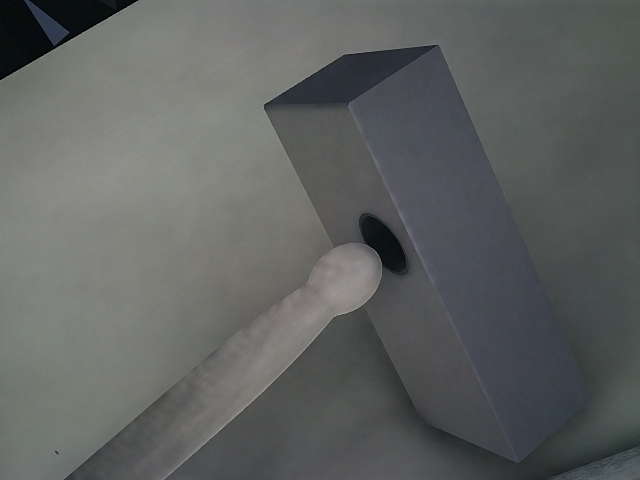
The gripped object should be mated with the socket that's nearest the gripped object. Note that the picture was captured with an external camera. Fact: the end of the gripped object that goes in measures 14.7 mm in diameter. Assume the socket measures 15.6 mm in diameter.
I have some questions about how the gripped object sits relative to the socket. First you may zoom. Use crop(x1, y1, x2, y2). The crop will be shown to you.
crop(220, 140, 490, 410)
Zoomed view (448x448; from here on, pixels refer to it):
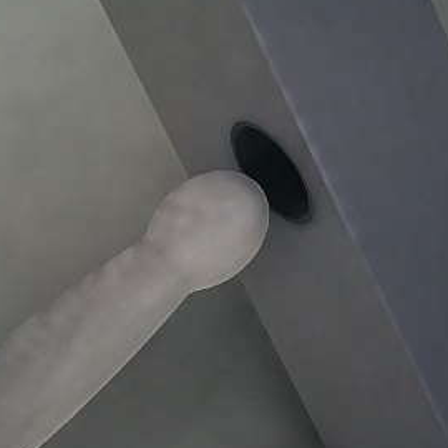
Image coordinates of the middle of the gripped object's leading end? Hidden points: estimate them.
[258, 185]
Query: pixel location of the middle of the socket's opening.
[271, 173]
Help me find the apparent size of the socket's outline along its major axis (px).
109 px
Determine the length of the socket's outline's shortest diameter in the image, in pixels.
45 px
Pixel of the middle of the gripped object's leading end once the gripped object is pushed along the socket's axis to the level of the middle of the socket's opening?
[272, 175]
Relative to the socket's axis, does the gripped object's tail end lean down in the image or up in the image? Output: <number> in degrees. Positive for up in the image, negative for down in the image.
-5
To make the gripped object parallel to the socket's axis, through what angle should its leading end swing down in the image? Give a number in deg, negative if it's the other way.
5
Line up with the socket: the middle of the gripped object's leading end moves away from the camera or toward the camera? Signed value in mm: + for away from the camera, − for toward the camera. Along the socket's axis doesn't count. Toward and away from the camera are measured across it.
-0.3
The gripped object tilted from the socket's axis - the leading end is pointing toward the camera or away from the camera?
Toward
